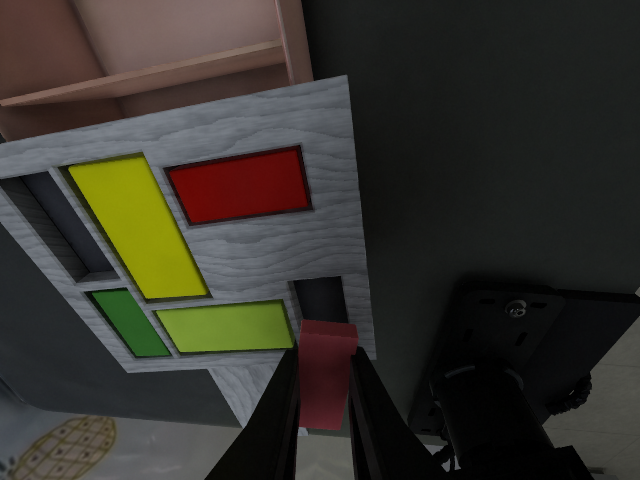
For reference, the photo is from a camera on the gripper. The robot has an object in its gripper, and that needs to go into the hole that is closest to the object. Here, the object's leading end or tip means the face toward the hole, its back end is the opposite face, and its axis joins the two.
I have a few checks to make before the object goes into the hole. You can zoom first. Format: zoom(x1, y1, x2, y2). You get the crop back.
zoom(190, 200, 420, 430)
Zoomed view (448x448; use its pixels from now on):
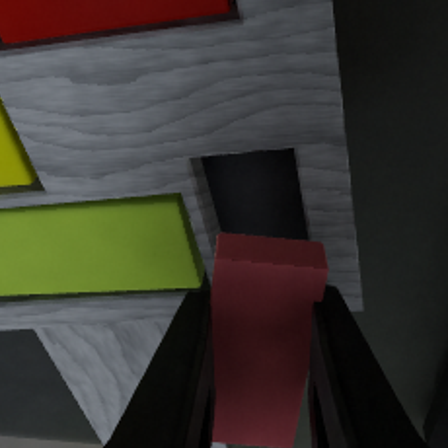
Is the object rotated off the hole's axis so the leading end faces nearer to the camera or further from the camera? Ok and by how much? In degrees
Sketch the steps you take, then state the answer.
If it were straight, the object would be seen about 56° from end-on
It's seen about 45° from end-on
Its back end leans 56 - 45 = 11° nearer to the camera, so its leading end points further from the camera
=> further, 11 deg
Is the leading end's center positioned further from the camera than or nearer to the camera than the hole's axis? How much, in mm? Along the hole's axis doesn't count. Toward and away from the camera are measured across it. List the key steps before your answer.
Leading end at (256, 329), hole at (259, 235)
Gap along the axis ≈ 19.9 mm
Pushed straight in, it lands at (261, 247)
Its miss has a component of 11.7 px further from the camera
Scale that way ≈ 3.17 px/mm
Offset = 11.7 / 3.17 = 3.7 mm
=> further, 3.7 mm
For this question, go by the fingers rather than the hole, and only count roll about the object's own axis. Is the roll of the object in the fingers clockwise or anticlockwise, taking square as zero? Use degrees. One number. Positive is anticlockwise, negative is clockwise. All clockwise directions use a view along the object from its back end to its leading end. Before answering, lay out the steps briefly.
Across its leading end, its midline runs from (207, 324) to (306, 333)
Square in the fingers, that would run from (207, 329) to (306, 328)
So it's rolled about 7° clockwise
=> -7
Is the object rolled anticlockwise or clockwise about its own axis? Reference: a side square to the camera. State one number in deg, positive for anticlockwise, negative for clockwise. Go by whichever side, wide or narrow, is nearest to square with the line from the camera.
-7
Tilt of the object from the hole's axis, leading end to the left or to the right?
left
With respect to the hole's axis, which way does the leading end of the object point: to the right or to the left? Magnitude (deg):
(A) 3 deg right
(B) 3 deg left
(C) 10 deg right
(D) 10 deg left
B
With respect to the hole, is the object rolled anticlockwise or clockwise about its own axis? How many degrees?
clockwise, 16 deg
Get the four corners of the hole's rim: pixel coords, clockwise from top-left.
(186, 158), (295, 148), (320, 300), (229, 305)
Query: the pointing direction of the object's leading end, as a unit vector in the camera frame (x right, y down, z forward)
[0.00, -0.34, 0.94]
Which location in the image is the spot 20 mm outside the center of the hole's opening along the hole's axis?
(253, 317)
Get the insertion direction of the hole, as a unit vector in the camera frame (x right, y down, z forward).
[0.06, -0.51, 0.86]
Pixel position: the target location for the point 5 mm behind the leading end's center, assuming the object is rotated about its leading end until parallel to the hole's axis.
(255, 354)
